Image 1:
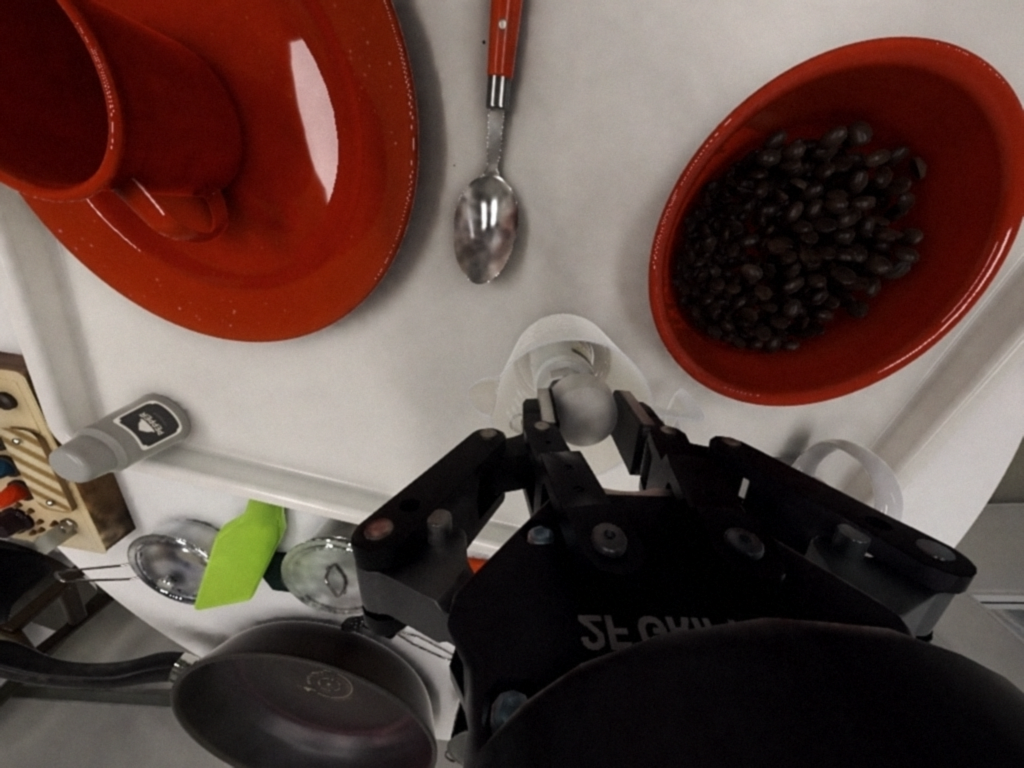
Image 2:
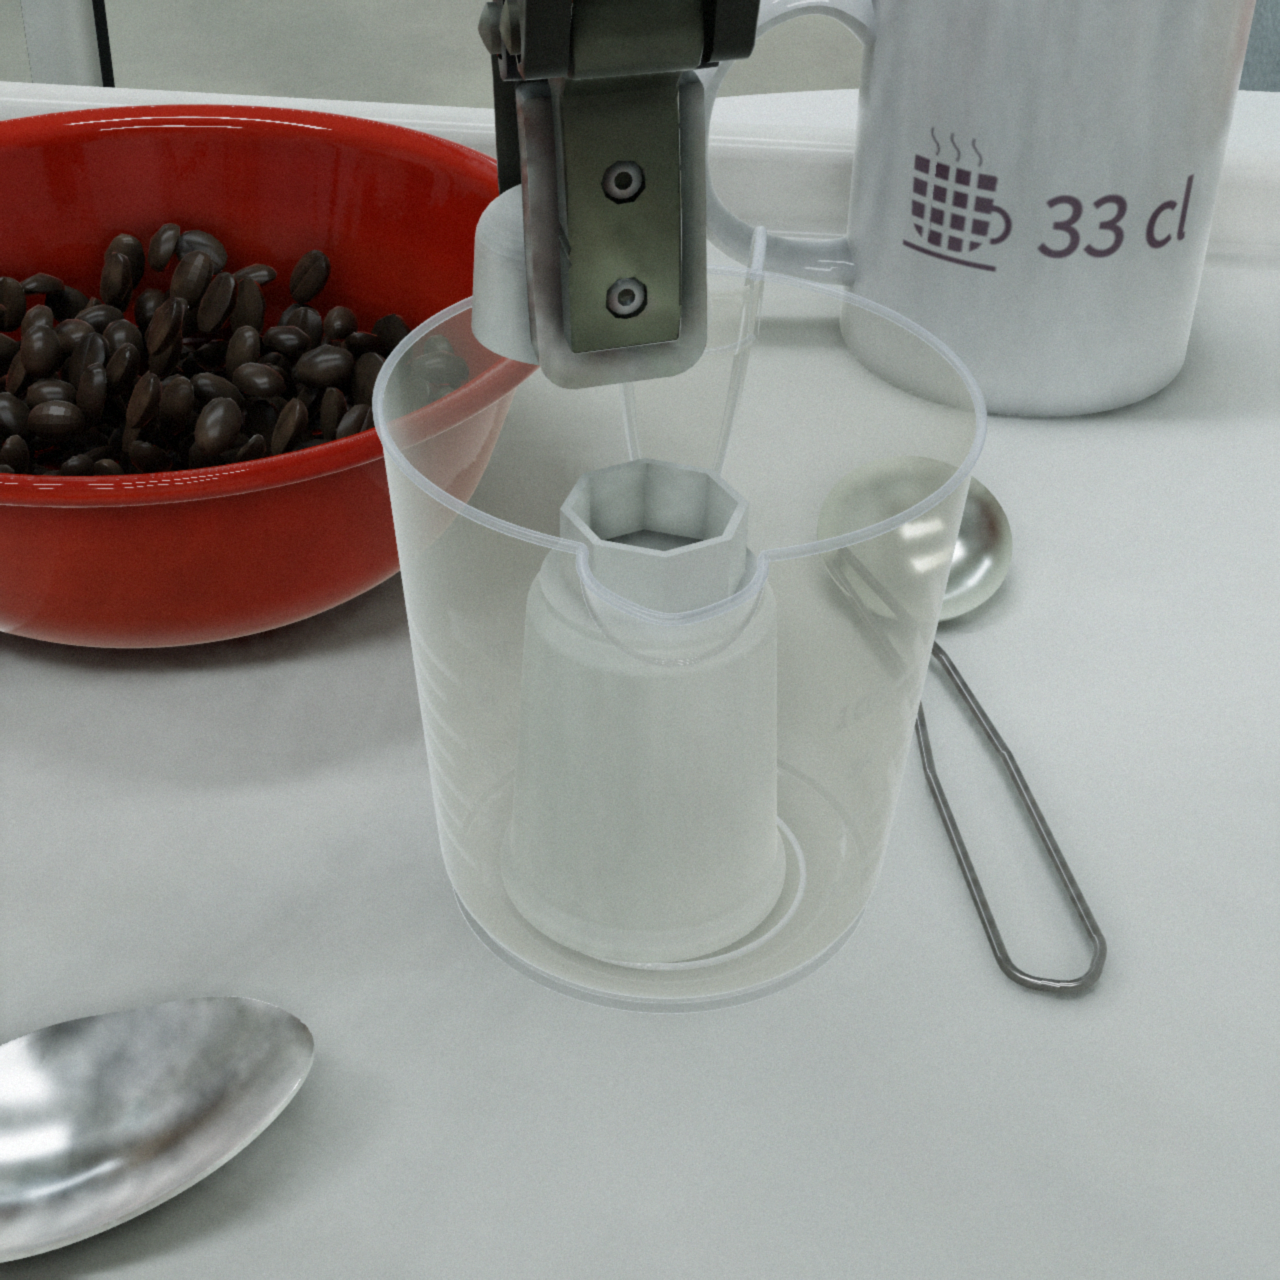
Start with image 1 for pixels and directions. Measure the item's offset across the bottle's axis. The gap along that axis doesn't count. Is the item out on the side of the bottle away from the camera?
No

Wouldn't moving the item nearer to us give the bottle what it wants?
No

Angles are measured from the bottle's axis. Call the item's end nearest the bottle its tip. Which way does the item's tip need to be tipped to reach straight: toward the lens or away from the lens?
Toward the lens, by 2.7°.

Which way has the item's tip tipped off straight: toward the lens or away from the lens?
Away from the lens, by 2.7°.

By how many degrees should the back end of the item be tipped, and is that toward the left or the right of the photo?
4.4°, toward the left.

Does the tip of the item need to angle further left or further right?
Further right

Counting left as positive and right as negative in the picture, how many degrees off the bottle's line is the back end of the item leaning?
-4.4°

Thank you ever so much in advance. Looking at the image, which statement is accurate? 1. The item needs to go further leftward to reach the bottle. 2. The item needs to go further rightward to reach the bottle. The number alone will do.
1

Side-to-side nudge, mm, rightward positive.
-6.1 mm

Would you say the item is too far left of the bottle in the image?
No
